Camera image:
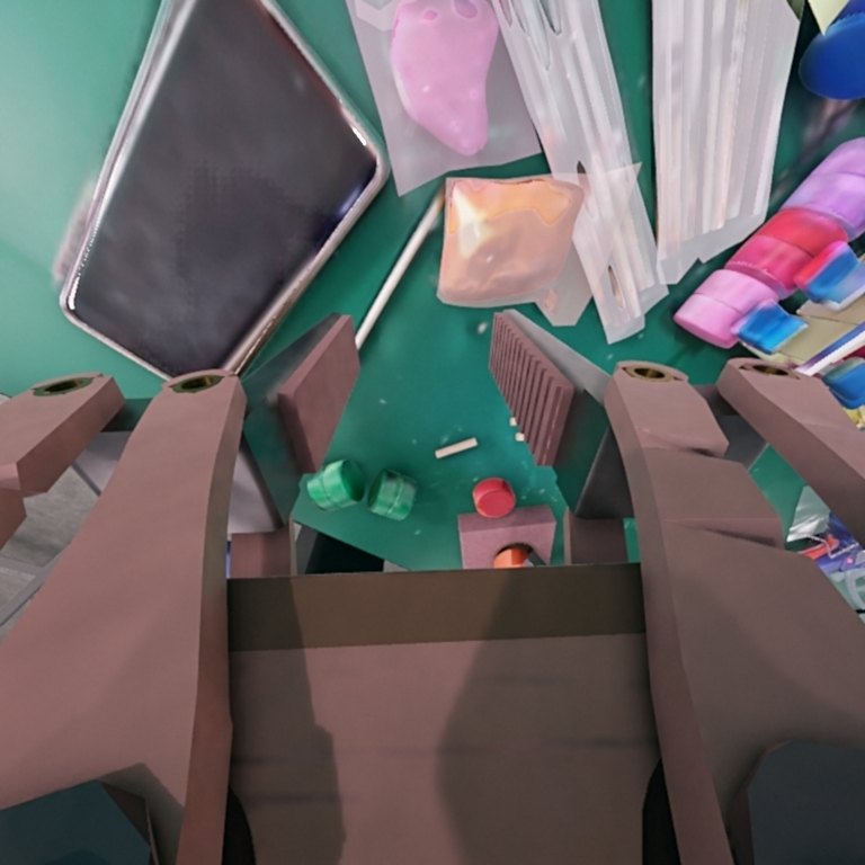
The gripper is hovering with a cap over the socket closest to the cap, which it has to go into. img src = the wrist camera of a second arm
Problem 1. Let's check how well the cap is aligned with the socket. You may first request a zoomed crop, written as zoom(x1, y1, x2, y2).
zoom(460, 530, 580, 650)
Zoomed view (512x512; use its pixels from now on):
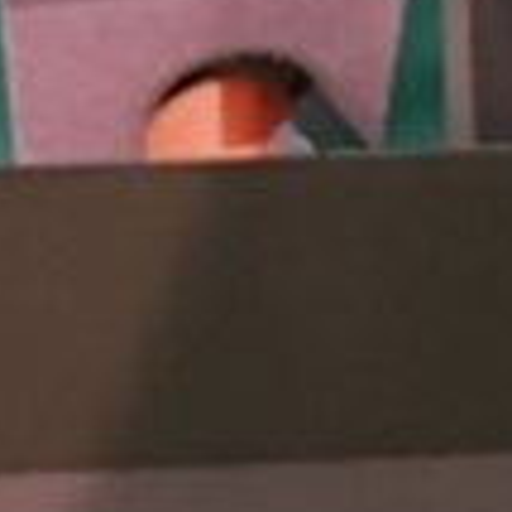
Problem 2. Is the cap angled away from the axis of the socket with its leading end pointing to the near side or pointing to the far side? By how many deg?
Far side, 1°
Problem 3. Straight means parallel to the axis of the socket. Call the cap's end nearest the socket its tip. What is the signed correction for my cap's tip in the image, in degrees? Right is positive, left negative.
4°
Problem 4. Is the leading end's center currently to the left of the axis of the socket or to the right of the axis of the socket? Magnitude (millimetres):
Left, 4.6 mm
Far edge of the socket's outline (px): [249, 147]
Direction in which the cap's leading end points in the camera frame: [-0.10, -0.54, 0.84]
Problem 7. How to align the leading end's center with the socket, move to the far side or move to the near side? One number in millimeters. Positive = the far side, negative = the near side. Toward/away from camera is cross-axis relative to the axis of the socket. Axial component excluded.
-1.8
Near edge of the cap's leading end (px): [207, 81]
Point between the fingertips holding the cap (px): [224, 169]
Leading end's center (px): [220, 126]
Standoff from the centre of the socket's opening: 2.9 mm
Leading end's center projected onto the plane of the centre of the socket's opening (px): [217, 113]
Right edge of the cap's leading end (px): [296, 104]
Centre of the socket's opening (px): [237, 104]
